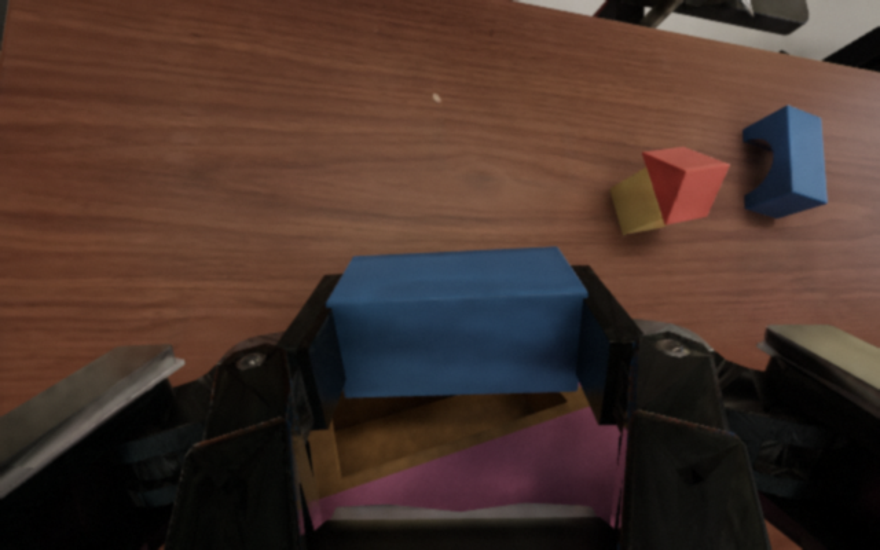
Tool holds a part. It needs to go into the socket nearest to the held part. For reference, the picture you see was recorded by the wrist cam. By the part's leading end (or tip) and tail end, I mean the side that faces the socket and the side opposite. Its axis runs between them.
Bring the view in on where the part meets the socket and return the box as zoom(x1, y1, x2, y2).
zoom(260, 100, 710, 550)
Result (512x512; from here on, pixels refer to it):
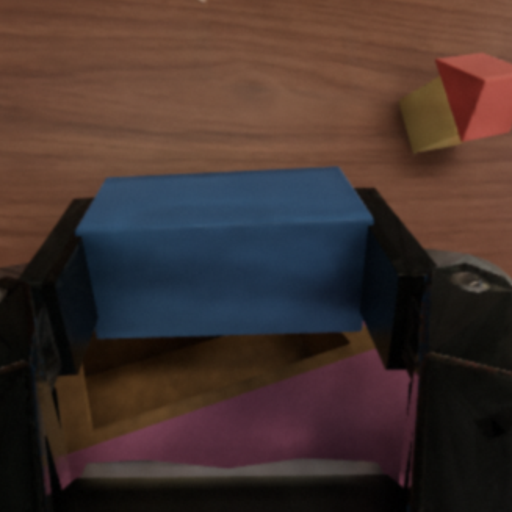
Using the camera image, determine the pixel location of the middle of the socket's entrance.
(207, 336)
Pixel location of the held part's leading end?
(226, 297)
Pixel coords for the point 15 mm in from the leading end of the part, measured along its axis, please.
(224, 245)
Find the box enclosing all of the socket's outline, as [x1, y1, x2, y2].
[74, 273, 352, 431]
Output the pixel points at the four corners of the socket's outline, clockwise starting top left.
(74, 330), (285, 273), (352, 343), (89, 431)
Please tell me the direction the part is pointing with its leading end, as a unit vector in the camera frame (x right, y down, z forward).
[0.06, 0.90, 0.42]
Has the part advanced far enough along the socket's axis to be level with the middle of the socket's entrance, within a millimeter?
no
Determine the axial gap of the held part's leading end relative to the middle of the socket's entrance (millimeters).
11 mm
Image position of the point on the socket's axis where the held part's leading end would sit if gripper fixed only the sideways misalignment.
(205, 303)
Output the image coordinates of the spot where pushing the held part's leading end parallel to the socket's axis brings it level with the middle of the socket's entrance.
(227, 330)
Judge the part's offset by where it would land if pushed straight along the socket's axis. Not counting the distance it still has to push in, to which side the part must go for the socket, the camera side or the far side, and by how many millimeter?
To the camera side, 2 mm.
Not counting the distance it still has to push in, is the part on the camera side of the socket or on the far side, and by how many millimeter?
On the far side, 2 mm.
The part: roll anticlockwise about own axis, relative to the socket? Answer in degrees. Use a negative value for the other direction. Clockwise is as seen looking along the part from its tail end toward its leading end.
-22
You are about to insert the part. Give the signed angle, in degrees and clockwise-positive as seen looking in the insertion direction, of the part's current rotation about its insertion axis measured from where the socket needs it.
+22°
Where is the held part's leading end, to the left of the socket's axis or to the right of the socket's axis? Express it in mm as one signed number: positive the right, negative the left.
5
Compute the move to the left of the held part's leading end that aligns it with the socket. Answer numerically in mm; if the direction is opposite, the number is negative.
5
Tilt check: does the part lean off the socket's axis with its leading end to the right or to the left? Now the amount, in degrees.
0°
